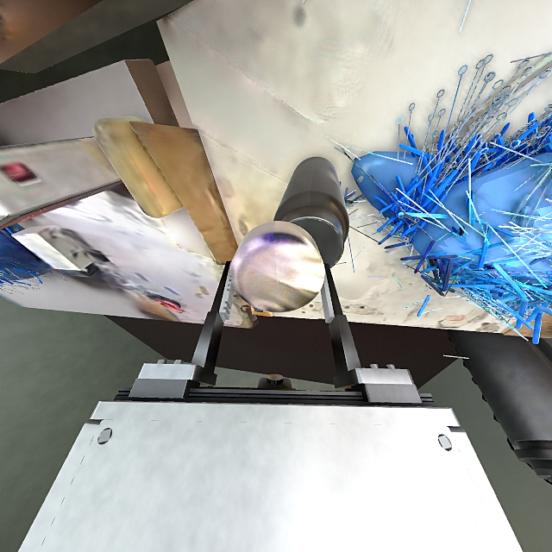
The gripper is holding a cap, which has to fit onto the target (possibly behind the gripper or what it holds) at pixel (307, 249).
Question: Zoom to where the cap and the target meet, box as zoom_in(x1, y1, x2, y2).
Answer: zoom_in(170, 120, 390, 340)
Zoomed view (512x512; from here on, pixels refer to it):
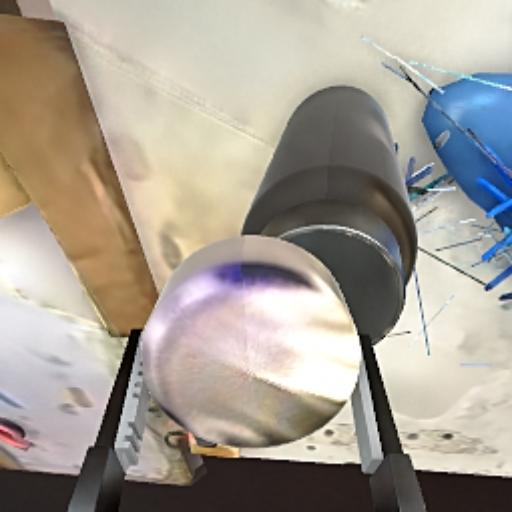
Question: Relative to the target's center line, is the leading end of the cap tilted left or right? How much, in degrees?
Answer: left, 8°
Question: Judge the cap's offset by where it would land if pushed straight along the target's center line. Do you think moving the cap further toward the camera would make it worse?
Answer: No
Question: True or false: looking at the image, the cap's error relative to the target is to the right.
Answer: False
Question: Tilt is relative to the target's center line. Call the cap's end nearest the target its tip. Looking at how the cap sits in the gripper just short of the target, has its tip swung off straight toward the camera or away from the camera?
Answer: Its tip has swung 10° away from the camera.
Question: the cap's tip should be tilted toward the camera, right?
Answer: yes
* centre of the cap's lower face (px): (251, 330)
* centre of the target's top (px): (320, 302)
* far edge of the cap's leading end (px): (243, 401)
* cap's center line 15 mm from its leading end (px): (250, 352)
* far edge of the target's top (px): (305, 360)
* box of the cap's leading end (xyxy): [157, 235, 346, 402]
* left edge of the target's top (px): (240, 288)
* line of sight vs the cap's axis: 30°
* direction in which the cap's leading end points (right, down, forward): [0.03, -0.57, 0.82]
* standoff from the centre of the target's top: 13.1 mm
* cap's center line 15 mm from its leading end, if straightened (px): (243, 357)
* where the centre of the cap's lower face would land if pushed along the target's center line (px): (257, 308)
